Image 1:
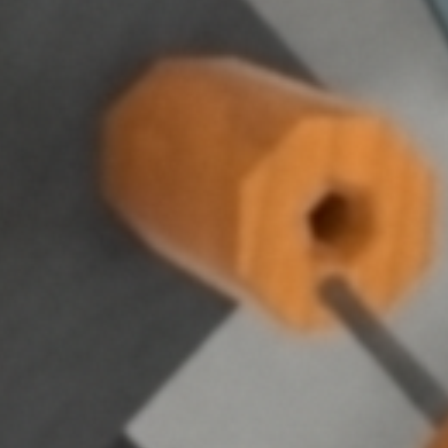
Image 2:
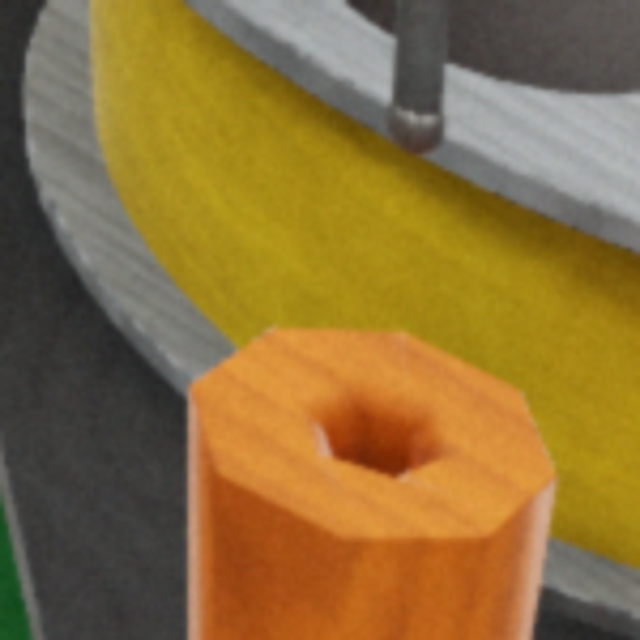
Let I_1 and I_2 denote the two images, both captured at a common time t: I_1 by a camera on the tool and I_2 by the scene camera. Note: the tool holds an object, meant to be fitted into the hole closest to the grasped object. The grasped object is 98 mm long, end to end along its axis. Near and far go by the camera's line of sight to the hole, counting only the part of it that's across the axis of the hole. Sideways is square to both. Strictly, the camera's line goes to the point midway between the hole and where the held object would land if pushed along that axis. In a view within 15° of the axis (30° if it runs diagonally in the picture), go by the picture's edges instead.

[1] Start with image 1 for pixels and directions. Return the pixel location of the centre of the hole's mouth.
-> [340, 223]
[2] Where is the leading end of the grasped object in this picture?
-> [329, 286]
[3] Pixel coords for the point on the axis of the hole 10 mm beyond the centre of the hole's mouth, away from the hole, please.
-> [380, 243]
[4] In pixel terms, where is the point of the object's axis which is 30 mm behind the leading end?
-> [427, 395]
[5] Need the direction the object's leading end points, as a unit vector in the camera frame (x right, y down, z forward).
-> [-0.30, -0.13, 0.95]
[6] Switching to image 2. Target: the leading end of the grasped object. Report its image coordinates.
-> [414, 152]
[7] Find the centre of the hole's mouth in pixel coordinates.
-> [376, 428]
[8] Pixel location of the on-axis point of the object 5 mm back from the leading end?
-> [419, 65]
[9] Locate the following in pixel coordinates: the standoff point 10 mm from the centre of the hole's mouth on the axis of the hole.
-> [388, 285]
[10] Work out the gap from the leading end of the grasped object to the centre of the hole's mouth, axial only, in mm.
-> 14.5 mm
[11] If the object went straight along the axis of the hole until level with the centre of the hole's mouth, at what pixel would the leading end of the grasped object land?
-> [396, 363]
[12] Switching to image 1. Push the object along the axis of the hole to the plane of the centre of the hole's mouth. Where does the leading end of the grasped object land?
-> [273, 255]
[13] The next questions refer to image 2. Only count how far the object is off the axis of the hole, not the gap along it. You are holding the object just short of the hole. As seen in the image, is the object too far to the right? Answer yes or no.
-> Yes
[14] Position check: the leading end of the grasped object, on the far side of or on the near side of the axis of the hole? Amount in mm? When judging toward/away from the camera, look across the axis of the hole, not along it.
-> far side, 7.7 mm
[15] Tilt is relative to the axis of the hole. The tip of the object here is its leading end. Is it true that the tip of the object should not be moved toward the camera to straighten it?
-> Yes
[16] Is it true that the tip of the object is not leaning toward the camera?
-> No
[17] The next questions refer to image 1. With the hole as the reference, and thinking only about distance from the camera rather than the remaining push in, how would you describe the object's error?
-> Closer to the camera than the target
